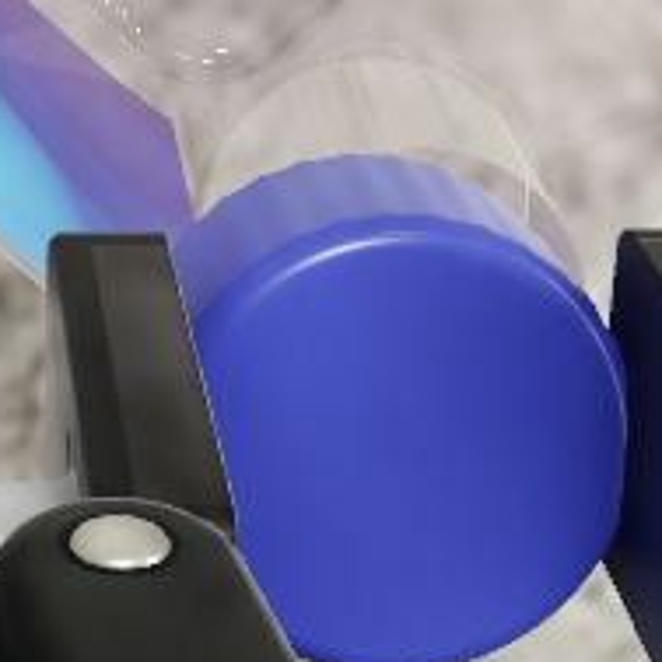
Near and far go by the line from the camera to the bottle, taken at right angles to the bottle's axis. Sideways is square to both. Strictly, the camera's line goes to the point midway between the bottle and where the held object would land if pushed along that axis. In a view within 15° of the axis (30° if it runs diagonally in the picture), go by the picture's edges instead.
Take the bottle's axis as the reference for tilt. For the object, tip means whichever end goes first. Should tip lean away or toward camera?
toward
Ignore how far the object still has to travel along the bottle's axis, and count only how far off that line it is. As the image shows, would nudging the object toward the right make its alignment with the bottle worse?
No
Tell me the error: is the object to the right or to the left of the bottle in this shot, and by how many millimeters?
To the left, 4.7 millimeters
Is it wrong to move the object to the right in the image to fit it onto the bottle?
No
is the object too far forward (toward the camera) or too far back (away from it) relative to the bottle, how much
too far forward, 2.4 mm
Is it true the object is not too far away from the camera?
Yes
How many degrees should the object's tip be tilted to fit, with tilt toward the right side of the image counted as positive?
4°
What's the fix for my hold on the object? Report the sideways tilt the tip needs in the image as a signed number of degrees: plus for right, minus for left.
4°
